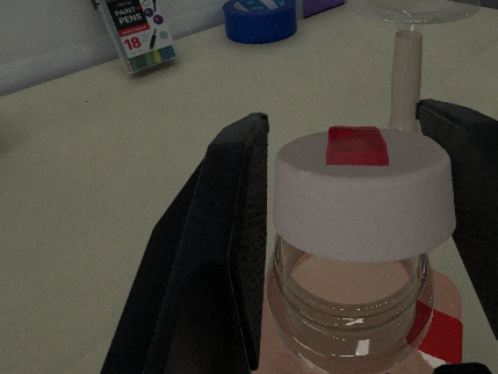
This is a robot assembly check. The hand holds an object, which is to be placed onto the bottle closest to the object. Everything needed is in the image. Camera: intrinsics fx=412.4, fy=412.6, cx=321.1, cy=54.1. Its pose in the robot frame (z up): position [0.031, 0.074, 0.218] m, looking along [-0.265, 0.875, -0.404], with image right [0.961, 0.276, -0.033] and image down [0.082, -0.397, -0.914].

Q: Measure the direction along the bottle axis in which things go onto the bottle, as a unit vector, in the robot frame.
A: [0.00, 0.00, -1.00]
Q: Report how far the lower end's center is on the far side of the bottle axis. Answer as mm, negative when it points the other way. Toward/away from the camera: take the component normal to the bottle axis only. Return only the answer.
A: -1
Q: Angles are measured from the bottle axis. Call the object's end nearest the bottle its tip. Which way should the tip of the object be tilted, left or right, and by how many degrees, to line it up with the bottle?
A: Left, 2 degrees
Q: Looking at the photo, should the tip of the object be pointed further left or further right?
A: It should be pointed further left.
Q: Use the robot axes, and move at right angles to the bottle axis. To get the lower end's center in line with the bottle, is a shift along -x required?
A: yes
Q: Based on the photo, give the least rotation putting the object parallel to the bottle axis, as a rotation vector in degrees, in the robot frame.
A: [19, 6, 0]
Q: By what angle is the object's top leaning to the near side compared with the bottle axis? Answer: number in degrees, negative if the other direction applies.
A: -20
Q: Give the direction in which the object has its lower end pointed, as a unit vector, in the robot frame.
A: [0.10, -0.32, -0.94]
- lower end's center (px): [363, 212]
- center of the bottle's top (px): [349, 237]
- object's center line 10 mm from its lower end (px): [361, 168]
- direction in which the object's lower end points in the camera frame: [0.04, 1.00, 0.07]
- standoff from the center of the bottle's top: 8 mm
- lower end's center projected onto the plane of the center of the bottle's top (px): [363, 239]
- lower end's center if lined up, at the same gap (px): [348, 209]
